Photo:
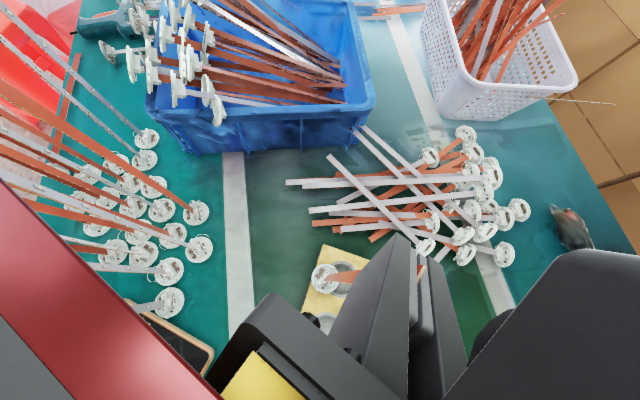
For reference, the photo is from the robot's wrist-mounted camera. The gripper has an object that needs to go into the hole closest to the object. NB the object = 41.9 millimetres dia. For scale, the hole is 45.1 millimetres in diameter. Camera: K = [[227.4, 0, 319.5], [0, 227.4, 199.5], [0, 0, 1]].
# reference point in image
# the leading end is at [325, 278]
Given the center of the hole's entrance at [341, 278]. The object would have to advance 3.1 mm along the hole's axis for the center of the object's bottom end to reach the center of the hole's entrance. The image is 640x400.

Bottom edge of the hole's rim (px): [341, 295]
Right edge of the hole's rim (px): [356, 278]
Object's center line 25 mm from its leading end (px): [326, 278]
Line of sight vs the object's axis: 5°
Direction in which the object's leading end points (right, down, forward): [-0.06, 0.32, 0.95]
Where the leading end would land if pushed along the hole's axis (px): [325, 278]

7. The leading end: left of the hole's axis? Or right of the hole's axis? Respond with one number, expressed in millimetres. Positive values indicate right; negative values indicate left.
-25.0

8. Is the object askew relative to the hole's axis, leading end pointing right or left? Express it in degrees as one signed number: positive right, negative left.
1

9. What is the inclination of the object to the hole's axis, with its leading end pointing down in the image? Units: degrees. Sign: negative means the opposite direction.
0

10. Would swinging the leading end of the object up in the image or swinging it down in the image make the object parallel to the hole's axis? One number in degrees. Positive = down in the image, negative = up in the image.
0
